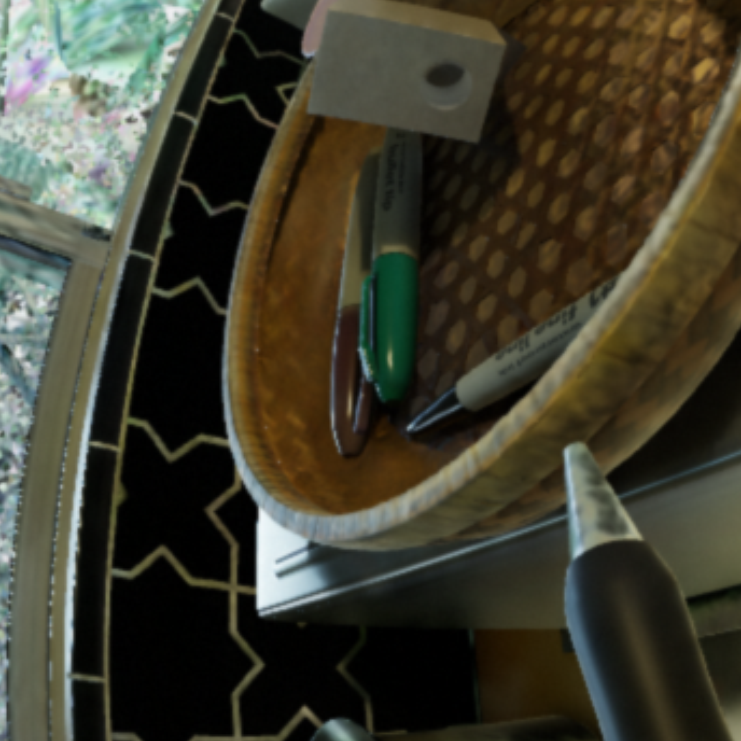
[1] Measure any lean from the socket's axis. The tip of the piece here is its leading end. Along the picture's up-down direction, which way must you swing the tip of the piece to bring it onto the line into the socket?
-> Downward
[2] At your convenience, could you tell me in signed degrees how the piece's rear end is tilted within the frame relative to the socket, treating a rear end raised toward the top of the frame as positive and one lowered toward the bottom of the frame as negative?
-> -7°
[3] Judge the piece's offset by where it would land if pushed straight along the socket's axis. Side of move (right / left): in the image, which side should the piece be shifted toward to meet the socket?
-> Left
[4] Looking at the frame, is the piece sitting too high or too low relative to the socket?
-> Too low
